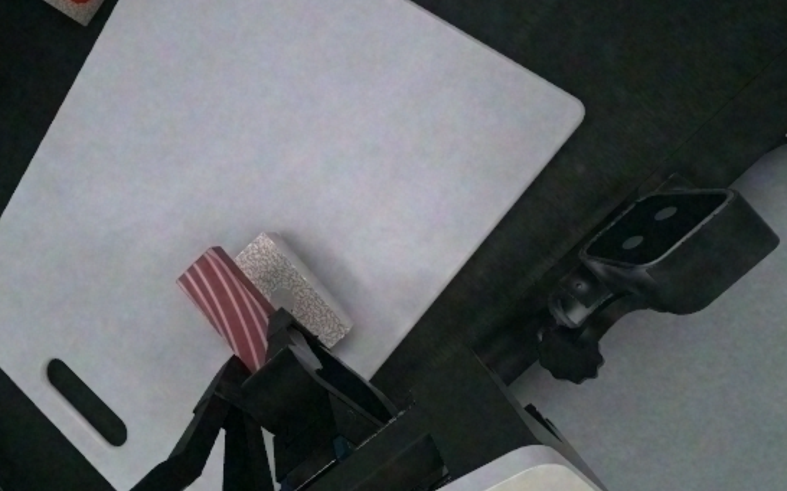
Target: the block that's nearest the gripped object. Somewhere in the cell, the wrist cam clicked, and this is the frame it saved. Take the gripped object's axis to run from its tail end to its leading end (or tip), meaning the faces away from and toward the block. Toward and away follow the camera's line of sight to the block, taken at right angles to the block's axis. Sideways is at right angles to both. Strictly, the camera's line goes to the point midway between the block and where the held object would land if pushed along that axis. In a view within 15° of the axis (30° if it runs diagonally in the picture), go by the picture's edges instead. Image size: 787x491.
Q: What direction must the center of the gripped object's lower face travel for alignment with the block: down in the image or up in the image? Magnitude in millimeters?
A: Up, 2.2 mm
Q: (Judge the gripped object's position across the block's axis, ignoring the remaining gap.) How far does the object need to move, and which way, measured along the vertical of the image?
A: 2.2 mm toward the top
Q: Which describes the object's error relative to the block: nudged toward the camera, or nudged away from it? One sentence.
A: It's nudged away from the camera.
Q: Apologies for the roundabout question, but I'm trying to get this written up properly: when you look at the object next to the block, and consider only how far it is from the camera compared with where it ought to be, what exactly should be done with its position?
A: Move it closer to the camera
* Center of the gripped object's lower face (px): (254, 322)
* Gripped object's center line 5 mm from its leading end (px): (250, 324)
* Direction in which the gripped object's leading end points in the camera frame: [0.26, -0.03, 0.96]
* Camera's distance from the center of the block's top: 22.6 cm
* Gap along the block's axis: 33.7 mm
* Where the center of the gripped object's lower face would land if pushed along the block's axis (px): (277, 308)
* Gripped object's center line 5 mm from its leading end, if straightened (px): (249, 324)
